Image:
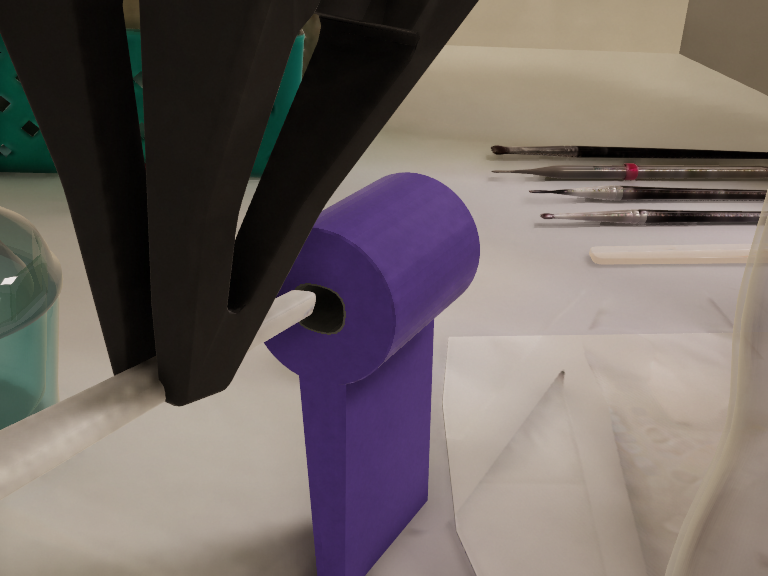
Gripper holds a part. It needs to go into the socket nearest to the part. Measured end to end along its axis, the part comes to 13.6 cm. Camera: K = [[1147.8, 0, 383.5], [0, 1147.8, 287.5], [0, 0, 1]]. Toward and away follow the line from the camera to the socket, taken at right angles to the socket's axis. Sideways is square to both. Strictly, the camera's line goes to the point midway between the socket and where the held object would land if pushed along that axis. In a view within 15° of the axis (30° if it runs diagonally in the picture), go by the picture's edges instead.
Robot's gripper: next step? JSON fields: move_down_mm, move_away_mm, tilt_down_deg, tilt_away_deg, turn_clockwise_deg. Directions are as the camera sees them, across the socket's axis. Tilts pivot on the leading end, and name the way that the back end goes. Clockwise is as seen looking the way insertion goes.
{"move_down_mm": 2.6, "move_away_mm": 6.9, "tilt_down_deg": 3, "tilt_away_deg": 3, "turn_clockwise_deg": 0}
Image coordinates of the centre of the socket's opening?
(318, 309)
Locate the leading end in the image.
(310, 297)
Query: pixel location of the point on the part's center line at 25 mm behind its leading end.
(238, 336)
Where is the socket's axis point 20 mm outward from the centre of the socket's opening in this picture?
(265, 346)
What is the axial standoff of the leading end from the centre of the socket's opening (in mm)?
9.7
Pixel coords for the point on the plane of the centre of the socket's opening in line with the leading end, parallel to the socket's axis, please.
(334, 281)
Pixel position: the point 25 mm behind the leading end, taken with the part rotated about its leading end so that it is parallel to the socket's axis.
(237, 347)
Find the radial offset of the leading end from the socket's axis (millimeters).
7.4
